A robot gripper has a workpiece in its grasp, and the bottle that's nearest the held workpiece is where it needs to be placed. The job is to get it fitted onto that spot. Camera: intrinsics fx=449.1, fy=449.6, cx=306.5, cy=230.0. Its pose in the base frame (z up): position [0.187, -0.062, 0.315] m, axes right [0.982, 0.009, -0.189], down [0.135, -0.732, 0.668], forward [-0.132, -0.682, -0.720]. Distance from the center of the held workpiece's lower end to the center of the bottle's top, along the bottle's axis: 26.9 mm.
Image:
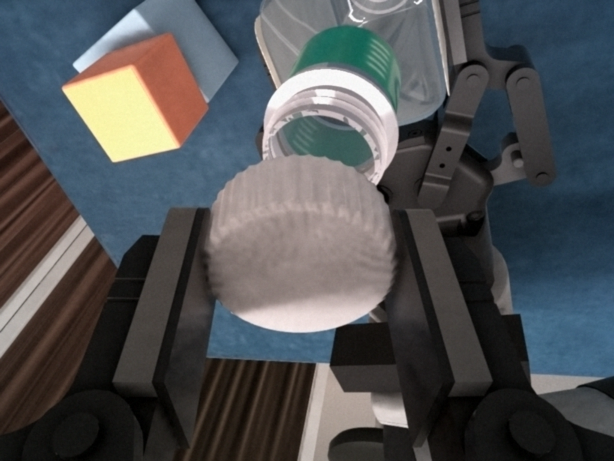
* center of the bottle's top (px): (320,164)
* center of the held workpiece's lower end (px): (300,228)
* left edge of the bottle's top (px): (262,147)
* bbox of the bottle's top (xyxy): [262, 109, 380, 210]
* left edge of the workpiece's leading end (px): (210,214)
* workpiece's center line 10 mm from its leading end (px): (300,264)
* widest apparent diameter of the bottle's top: 120 px
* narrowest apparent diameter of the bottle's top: 99 px
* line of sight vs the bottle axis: 36°
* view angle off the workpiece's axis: 43°
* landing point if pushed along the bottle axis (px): (321,156)
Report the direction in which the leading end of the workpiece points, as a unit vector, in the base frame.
[-0.20, 0.00, -0.98]
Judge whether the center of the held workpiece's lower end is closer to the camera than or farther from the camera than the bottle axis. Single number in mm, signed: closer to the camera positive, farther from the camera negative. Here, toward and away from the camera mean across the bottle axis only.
2.5
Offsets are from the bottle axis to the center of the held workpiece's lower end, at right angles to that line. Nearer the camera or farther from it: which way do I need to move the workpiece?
Farther from it.
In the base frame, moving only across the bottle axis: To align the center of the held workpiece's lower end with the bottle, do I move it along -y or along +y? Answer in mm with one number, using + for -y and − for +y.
2.5
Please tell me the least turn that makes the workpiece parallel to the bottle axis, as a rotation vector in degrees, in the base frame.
[0, -12, 0]
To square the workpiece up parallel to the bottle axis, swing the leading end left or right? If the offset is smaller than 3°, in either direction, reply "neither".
right
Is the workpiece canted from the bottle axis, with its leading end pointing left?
yes
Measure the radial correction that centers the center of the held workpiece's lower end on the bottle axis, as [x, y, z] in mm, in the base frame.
[-0.3, -2.5, 0.0]
